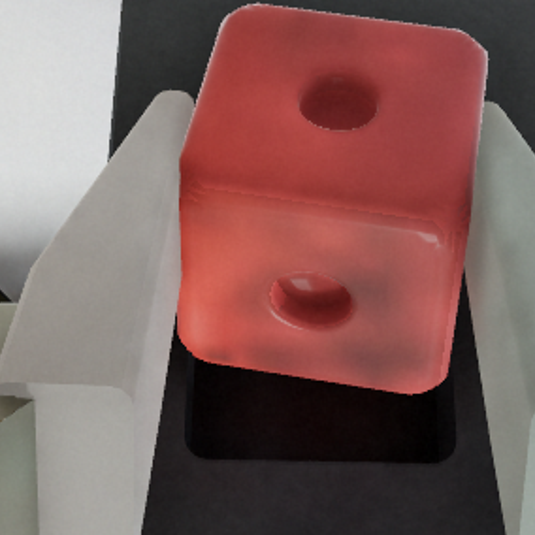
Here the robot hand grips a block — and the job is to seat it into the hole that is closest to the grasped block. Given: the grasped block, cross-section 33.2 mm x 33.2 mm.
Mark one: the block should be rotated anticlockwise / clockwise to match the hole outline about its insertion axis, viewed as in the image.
anticlockwise

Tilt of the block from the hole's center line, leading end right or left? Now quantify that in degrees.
1° right

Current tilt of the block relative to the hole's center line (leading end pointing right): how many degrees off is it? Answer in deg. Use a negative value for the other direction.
+1

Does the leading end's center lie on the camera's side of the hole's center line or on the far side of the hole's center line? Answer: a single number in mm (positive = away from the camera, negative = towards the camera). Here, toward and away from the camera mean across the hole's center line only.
+4.5

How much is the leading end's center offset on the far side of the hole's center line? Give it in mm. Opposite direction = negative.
+4.5

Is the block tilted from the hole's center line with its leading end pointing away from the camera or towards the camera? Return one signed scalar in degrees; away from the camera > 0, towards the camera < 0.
-14

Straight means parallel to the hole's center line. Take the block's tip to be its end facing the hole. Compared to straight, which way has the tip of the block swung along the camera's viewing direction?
Toward the camera

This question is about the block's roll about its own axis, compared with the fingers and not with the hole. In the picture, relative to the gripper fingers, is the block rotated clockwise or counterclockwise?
It's rotated clockwise.

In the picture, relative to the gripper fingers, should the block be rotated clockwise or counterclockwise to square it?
It should be rotated counterclockwise.

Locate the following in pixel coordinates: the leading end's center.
(327, 282)

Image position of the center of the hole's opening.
(320, 331)

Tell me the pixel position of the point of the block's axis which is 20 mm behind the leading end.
(334, 176)

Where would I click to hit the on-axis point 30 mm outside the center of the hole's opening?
(330, 227)

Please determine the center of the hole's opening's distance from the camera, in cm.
20.5 cm

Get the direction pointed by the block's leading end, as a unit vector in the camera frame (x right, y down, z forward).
[-0.02, 0.75, 0.66]

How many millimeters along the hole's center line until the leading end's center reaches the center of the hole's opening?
5.5 mm

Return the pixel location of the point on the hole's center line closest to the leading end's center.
(321, 314)

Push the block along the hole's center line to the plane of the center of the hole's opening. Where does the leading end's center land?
(326, 300)

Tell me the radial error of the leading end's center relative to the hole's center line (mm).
4.6
